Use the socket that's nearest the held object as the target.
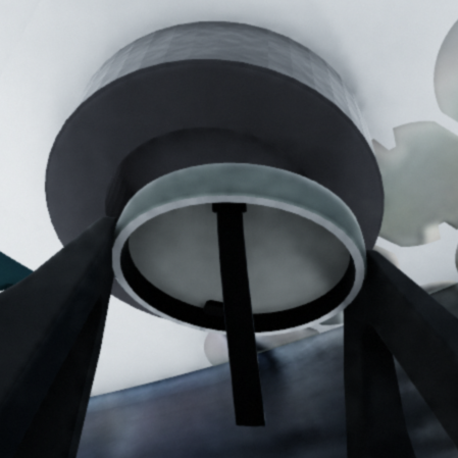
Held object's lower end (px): (240,240)
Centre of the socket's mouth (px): (211,220)
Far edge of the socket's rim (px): (205,292)
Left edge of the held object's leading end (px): (124,227)
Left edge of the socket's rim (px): (105,209)
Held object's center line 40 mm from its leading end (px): (221,439)
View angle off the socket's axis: 41°
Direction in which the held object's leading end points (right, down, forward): [0.11, -0.71, 0.70]
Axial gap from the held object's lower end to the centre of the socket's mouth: 17.3 mm
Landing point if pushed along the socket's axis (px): (243,187)
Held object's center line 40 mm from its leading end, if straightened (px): (226,421)
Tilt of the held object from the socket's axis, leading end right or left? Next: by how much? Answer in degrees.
0°
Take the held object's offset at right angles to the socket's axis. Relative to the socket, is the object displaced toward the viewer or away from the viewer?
Toward the viewer
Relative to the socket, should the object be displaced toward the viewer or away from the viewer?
Away from the viewer
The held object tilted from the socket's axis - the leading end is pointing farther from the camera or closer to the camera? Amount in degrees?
Closer, 11°
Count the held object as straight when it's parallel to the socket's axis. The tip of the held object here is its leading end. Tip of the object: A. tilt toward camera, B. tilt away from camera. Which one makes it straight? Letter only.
B
